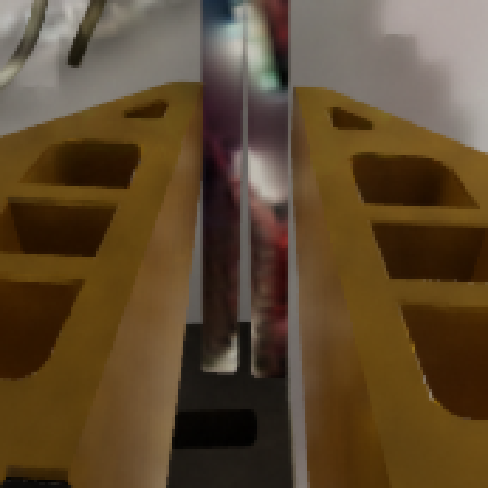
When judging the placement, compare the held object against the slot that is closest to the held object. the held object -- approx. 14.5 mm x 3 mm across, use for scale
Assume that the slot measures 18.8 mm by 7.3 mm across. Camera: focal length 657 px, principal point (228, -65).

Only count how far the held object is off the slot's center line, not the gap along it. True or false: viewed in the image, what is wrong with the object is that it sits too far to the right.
True
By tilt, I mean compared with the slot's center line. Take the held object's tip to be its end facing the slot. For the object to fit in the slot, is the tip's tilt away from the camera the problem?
Yes
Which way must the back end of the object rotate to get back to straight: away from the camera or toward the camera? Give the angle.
Away from the camera, 8°
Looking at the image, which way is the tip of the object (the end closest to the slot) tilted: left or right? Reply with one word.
left
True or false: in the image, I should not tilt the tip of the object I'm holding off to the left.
True
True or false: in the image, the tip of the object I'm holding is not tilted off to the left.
False
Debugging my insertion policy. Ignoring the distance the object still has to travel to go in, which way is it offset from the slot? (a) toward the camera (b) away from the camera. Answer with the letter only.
a
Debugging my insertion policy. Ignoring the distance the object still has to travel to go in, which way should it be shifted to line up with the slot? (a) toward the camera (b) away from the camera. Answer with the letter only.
b
